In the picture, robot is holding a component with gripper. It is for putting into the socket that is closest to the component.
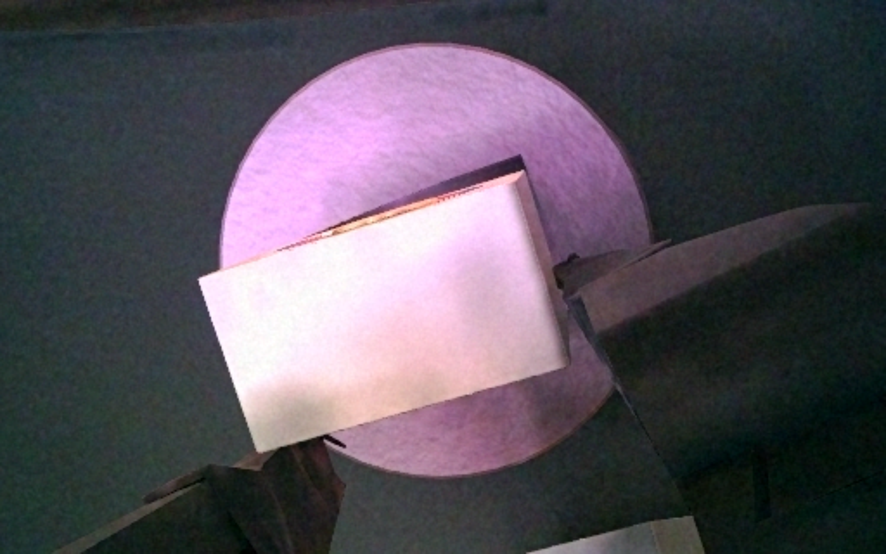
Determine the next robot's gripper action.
Turn the component 4° counterclockwise, as seen from its back end. Then push it straight in.
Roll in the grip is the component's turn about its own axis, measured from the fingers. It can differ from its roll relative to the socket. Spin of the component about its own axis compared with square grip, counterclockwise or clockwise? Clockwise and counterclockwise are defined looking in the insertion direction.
clockwise
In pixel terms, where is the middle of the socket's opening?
(431, 267)
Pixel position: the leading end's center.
(423, 276)
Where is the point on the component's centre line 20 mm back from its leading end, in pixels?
(403, 298)
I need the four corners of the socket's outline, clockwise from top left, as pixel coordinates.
(292, 240), (519, 151), (574, 295), (347, 378)
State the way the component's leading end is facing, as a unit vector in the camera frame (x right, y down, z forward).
[0.11, -0.14, 0.98]
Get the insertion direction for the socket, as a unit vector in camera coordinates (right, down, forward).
[0.11, -0.14, 0.98]
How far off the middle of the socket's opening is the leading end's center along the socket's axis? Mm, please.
Unclear from nearly end-on: roughly 11 to 29 mm. A look from the side would help.
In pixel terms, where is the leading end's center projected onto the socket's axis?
(415, 284)
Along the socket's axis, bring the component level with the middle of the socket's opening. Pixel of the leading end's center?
(438, 260)
